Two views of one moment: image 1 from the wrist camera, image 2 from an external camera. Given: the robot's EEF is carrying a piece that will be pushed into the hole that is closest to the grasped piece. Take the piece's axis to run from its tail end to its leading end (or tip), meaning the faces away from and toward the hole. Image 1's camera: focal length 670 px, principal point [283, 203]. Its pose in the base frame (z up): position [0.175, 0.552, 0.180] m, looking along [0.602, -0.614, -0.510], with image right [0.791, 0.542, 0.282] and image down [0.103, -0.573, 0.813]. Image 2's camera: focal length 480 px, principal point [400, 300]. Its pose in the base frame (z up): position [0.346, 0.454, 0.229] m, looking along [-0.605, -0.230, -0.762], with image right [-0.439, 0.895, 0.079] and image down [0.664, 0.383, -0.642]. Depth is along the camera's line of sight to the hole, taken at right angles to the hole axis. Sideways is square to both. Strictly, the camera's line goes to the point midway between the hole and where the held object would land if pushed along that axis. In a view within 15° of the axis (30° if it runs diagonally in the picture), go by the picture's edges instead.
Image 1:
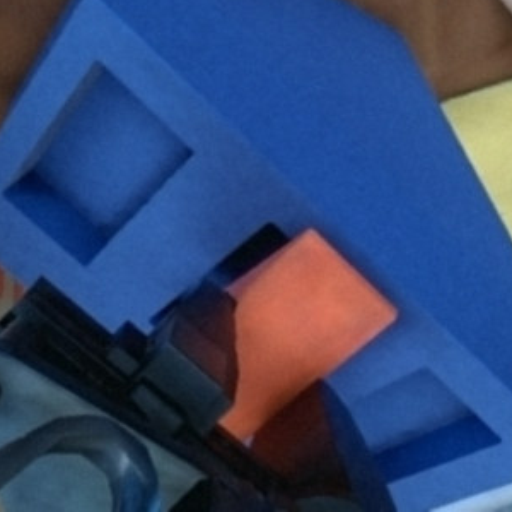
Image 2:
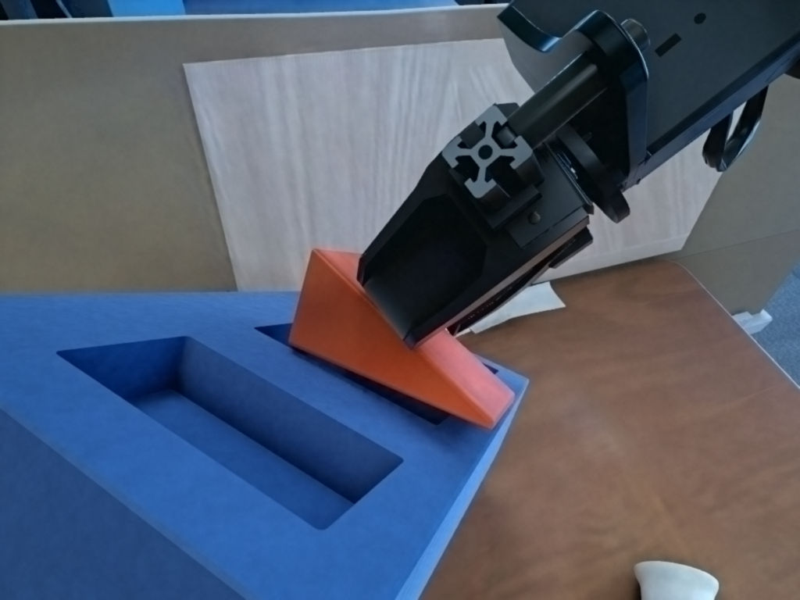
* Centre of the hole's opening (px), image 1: [244, 313]
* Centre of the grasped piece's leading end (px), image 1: [281, 314]
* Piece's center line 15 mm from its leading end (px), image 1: [258, 359]
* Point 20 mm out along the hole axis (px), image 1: [215, 367]
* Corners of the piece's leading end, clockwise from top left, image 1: [181, 317], [310, 225], [402, 310], [258, 383]
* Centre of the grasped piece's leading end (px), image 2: [402, 374]
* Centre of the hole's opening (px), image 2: [364, 364]
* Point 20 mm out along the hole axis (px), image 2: [388, 301]
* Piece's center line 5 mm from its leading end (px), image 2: [407, 357]
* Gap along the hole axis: 4 mm
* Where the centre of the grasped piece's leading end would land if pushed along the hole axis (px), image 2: [397, 387]
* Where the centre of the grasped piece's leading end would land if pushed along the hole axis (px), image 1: [286, 303]

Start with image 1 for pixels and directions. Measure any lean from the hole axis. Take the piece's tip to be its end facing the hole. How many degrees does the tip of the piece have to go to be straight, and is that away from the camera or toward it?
4.5°, away from the camera

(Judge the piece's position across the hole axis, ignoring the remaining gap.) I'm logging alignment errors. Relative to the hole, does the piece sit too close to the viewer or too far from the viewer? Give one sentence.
It sits too close to the viewer.

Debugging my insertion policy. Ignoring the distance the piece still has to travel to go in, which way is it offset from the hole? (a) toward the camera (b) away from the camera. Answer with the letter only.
a

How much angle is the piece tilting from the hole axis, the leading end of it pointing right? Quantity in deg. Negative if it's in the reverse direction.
0.6

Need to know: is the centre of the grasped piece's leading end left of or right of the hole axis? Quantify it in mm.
Right, 9 mm

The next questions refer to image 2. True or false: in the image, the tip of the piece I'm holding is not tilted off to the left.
True

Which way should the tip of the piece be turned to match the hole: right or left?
Left
